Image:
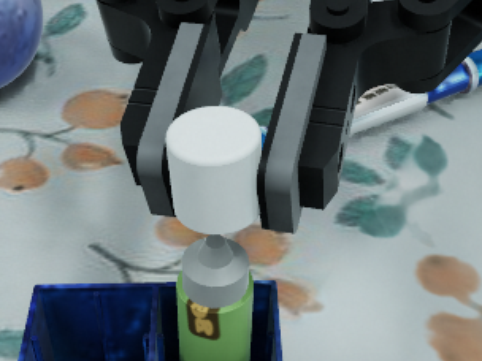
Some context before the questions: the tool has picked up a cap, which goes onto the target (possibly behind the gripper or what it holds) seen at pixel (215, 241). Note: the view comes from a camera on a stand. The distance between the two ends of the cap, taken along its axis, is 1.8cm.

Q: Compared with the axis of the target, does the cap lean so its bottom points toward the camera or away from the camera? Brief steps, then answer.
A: Bottom at (218, 205)
10 mm back along its center line: (215, 166)
If it were straight, that would be at (218, 167)
The difference has a component of 1.4 px away from the camera
At about 3.43 px/mm, that's 1.4 / 3.43 = 0.4 mm
Its top leans asin(0.4 / 10) = 2° that way, so its bottom points toward the camera
So: toward

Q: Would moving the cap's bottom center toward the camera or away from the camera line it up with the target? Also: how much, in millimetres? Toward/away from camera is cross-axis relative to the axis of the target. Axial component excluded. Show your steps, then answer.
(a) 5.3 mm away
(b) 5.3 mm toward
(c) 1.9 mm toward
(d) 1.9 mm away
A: Bottom at (218, 205), target at (215, 241)
Gap along the axis ≈ 16.0 mm
Pushed straight on, it lands at (218, 259)
Its miss has a component of 17.8 px toward the camera
Scale that way ≈ 3.38 px/mm
Offset = 17.8 / 3.38 = 5.3 mm
So: a

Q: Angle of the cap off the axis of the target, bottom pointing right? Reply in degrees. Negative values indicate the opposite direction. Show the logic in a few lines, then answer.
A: Bottom at (218, 205)
10 mm back along its center line: (215, 166)
If it were straight, that would be at (218, 167)
The difference has a component of 3.3 px left
At about 5.22 px/mm, that's 3.3 / 5.22 = 0.6 mm
Its top leans asin(0.6 / 10) = 3° that way, so its bottom points right
So: 3
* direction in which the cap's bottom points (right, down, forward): [0.03, 0.74, 0.67]
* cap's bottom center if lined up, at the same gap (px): (215, 187)
